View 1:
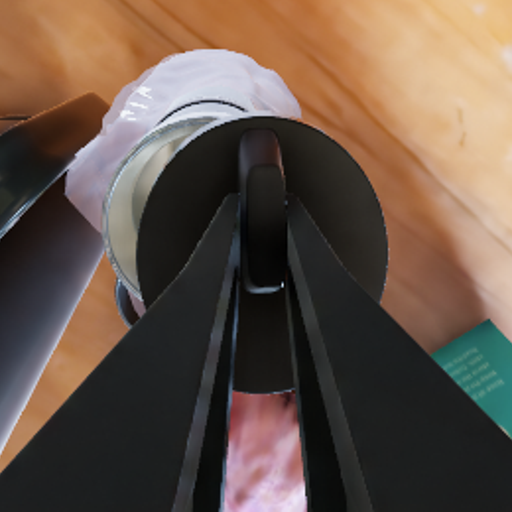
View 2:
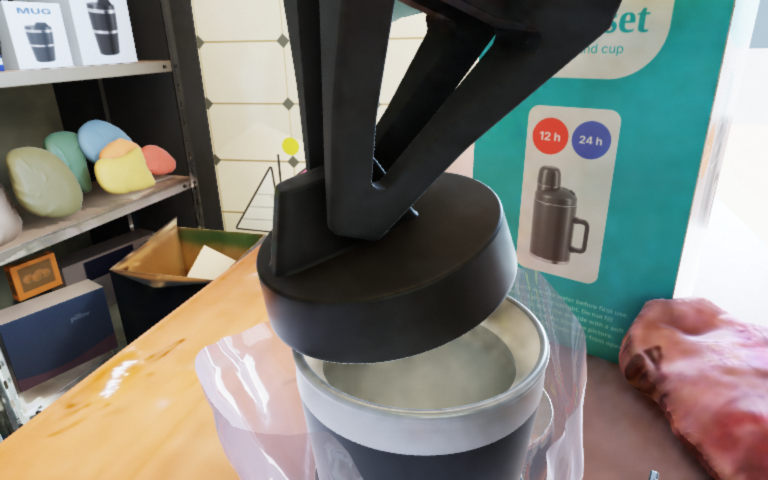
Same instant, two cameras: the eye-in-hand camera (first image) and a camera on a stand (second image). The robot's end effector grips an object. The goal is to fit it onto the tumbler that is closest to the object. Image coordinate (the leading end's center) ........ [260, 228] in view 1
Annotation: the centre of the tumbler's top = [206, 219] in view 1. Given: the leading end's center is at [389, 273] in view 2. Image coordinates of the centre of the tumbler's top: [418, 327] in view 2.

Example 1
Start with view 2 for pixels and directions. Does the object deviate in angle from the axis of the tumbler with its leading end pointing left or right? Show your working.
Leading end at [389, 273]
10 mm back along its center line: [381, 245]
If it were straight, that would be at [388, 242]
The difference has a component of 6.9 px left
At about 3.44 px/mm, that's 6.9 / 3.44 = 2.0 mm
Its back end leans asin(2.0 / 10) = 12° that way, so its leading end points right
=> right
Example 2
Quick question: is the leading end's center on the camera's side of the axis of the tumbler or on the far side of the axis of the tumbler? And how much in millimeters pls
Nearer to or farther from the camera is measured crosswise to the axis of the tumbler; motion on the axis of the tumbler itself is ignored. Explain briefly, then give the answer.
View 2: leading end at [389, 273], tumbler at [418, 327]
View 1: leading end at [260, 228], tumbler at [206, 219]
Let g be the gap along the axis, d the offset away from view 2's camera, and s the offset to the right in view 2
s ≈ -8.3 mm
In view 2 it looks 15.7 mm out along the axis: 0.85 g + 0.53 d + 0.02 s = 15.7
In view 1 it looks 17.4 mm across the axis (right is positive): 0.92 d - 0.39 s = 17.4
Solving: g = 9.1 mm, d = 15.4 mm
=> far side, 15.4 mm
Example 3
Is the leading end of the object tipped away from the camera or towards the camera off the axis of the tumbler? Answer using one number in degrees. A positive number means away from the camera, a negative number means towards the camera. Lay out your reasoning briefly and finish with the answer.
Leading end at [389, 273]
10 mm back along its center line: [381, 245]
If it were straight, that would be at [388, 242]
The difference has a component of 1.9 px towards the camera
At about 1.32 px/mm, that's 1.9 / 1.32 = 1.4 mm
Its back end leans asin(1.4 / 10) = 8° that way, so its leading end points away from the camera
=> 8
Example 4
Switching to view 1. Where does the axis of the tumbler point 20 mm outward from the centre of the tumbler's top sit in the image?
[204, 253]
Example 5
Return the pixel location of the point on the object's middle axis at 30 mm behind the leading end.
[268, 261]
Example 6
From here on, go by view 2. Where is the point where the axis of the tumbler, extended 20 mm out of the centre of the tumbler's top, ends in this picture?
[418, 261]
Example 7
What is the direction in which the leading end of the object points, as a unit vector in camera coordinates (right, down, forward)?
[0.22, 0.84, 0.49]
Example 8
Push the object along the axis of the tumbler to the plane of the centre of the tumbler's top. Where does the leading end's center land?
[389, 300]
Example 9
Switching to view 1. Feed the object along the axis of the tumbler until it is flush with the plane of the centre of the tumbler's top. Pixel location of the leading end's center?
[257, 215]
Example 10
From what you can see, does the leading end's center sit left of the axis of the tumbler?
no
